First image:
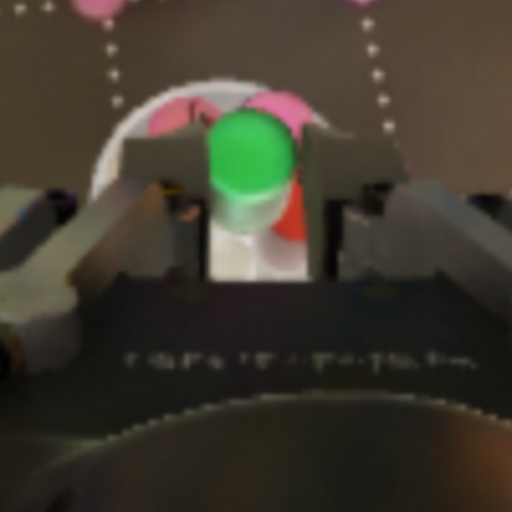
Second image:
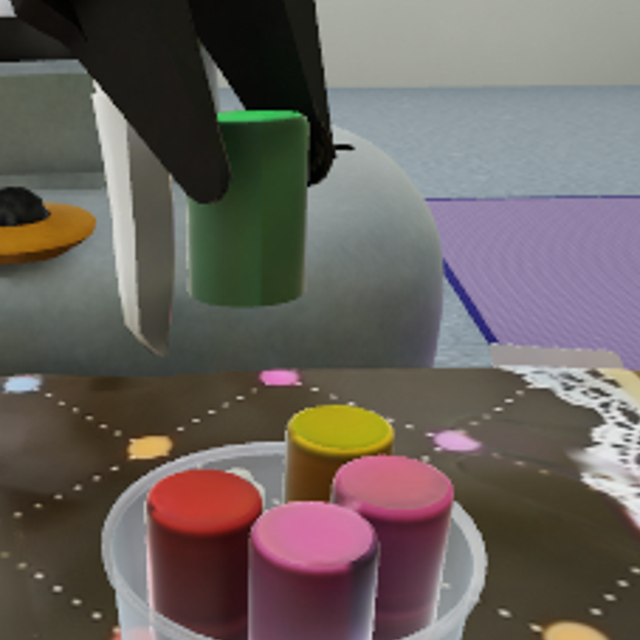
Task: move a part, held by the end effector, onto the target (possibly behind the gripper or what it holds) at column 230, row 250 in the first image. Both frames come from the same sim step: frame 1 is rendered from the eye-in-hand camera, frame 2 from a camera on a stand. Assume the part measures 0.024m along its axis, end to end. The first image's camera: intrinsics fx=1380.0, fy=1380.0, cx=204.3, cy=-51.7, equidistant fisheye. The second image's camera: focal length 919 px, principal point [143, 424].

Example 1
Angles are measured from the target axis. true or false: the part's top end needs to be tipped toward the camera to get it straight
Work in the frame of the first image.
false

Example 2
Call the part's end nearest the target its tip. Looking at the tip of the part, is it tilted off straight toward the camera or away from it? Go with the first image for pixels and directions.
Away

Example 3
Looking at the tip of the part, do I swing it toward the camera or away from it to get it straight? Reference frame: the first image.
Toward

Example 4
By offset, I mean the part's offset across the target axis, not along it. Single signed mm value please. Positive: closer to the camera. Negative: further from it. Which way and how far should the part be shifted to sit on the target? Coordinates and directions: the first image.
2
